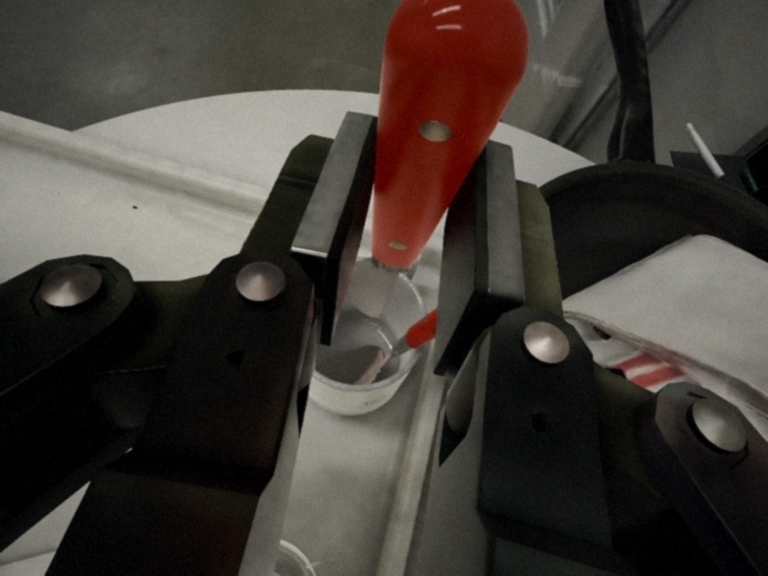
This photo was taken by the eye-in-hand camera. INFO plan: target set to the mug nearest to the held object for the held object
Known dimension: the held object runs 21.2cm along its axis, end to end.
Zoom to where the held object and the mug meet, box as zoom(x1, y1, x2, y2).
zoom(240, 170, 480, 410)
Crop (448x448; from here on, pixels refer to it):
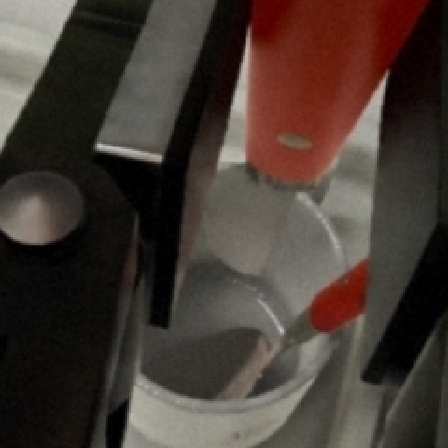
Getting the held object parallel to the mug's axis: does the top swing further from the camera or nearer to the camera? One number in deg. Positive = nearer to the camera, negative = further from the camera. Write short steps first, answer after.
If it were straight, the held object would be seen about 20° from end-on
It's seen about 10° from end-on
Its top leans 20 - 10 = 10° nearer to the camera, so its lower end points further from the camera
Answer: -10
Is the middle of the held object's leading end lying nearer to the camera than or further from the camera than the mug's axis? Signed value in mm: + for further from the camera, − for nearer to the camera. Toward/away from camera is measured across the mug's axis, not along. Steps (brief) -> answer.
Lower end at (243, 271), mug at (220, 279)
Gap along the axis ≈ 14.4 mm
Pushed straight in, it lands at (239, 287)
Its miss has a component of 4.4 px nearer to the camera
Scale that way ≈ 3.09 px/mm
Offset = 4.4 / 3.09 = 1.4 mm
Answer: -1.4
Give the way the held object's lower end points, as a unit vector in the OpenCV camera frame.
[-0.07, 0.22, 0.97]
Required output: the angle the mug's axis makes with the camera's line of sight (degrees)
19
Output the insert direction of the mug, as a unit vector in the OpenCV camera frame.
[-0.10, 0.39, 0.92]
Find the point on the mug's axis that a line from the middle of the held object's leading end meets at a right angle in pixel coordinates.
(223, 262)
